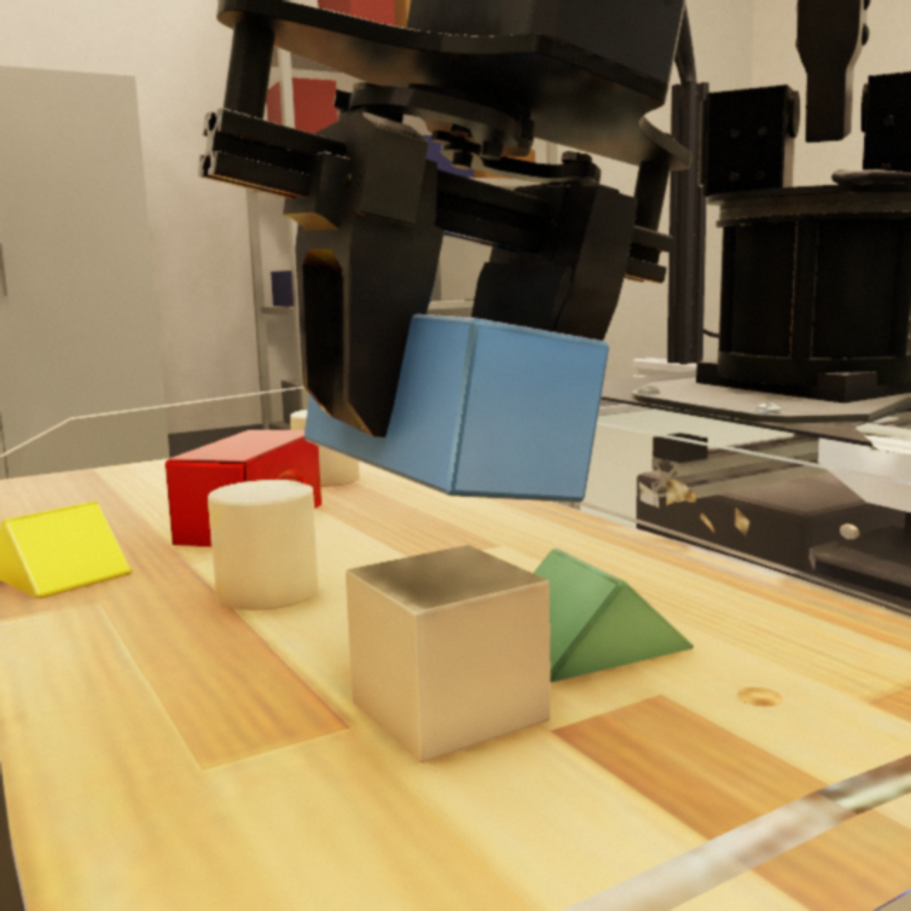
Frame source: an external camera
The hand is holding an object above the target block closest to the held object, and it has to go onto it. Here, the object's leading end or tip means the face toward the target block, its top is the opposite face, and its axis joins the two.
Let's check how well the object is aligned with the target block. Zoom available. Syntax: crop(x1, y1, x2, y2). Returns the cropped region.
crop(200, 210, 680, 690)
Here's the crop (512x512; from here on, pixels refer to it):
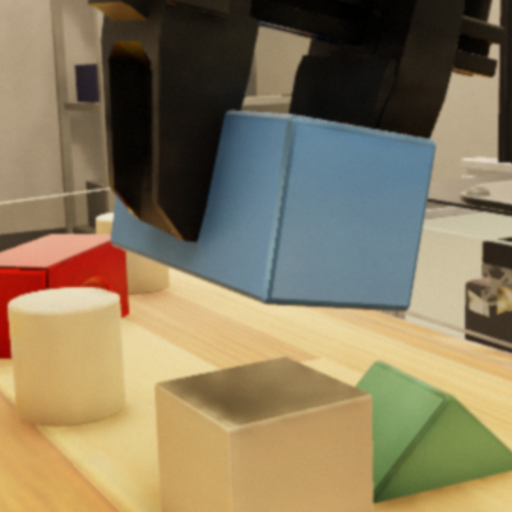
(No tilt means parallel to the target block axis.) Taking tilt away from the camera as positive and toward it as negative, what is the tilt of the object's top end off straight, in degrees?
+5°
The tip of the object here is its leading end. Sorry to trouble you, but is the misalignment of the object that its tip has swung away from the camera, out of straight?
No
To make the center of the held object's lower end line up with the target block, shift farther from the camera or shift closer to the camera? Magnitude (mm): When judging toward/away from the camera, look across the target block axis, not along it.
3.8 mm closer
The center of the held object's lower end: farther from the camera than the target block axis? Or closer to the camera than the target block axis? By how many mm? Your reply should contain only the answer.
3.8 mm farther
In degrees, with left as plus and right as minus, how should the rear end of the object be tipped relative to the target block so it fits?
+10°
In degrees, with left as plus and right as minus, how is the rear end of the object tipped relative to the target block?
-10°
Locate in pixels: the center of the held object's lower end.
(244, 276)
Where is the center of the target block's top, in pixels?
(259, 387)
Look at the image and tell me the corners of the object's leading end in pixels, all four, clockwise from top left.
(107, 245), (231, 255), (411, 313), (264, 305)
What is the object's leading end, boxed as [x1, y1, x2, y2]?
[107, 245, 411, 313]
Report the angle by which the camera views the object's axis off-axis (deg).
83
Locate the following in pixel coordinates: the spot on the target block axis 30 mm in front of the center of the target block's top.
(254, 225)
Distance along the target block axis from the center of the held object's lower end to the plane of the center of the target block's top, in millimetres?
20.1 mm
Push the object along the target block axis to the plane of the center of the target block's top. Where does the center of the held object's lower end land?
(248, 381)
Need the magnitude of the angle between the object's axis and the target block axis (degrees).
11
